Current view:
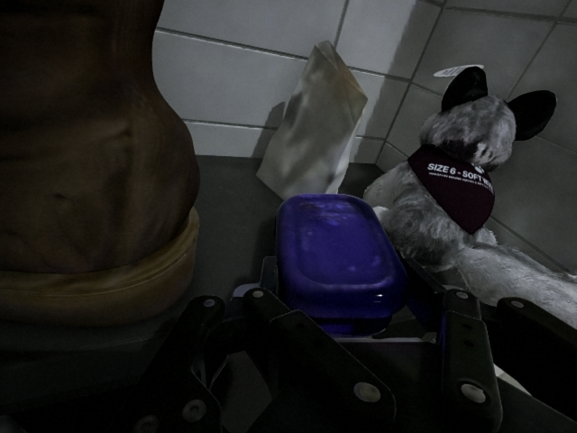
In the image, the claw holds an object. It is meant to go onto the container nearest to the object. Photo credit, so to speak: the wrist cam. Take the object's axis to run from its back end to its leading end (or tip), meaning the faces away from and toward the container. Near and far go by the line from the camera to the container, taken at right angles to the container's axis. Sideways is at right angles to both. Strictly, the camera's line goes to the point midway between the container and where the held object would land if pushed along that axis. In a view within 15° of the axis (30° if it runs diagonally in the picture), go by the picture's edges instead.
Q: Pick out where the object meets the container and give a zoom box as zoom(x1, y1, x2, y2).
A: zoom(150, 130, 450, 430)
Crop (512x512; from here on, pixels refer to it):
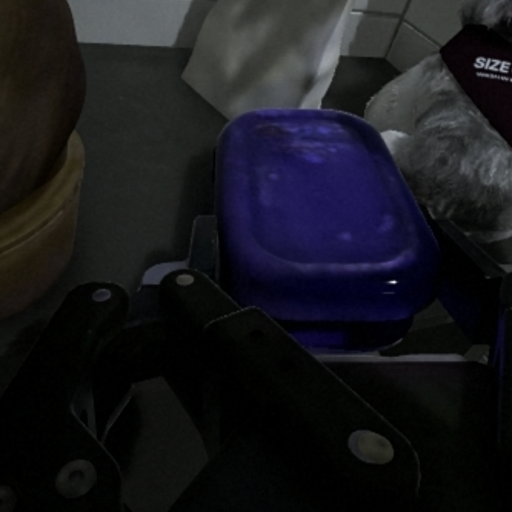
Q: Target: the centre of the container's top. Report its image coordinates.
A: (301, 217)
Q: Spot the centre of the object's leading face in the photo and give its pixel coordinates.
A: (310, 197)
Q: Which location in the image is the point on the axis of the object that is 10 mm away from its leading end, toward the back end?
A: (313, 175)
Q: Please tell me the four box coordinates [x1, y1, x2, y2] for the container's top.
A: [211, 133, 413, 347]
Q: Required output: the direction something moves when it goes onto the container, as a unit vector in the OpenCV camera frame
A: [-0.21, 0.79, 0.58]
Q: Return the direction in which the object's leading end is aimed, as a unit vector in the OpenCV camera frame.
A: [-0.02, 0.84, 0.54]
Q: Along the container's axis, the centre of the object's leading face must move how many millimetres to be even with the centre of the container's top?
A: 14.8 mm
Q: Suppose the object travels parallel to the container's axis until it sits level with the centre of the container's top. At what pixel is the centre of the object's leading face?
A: (299, 224)
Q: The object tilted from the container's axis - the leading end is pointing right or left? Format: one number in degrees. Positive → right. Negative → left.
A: +11.6
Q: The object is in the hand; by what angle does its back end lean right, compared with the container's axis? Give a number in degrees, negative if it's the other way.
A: -11.6
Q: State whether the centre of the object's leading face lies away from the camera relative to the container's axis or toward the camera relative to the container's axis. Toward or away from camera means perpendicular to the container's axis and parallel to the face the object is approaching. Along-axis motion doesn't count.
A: Toward
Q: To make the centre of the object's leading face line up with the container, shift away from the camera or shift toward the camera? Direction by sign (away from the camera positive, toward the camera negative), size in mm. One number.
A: +4.8
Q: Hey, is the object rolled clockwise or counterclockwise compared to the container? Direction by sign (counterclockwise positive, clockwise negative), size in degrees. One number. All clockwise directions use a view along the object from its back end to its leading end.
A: -1.4
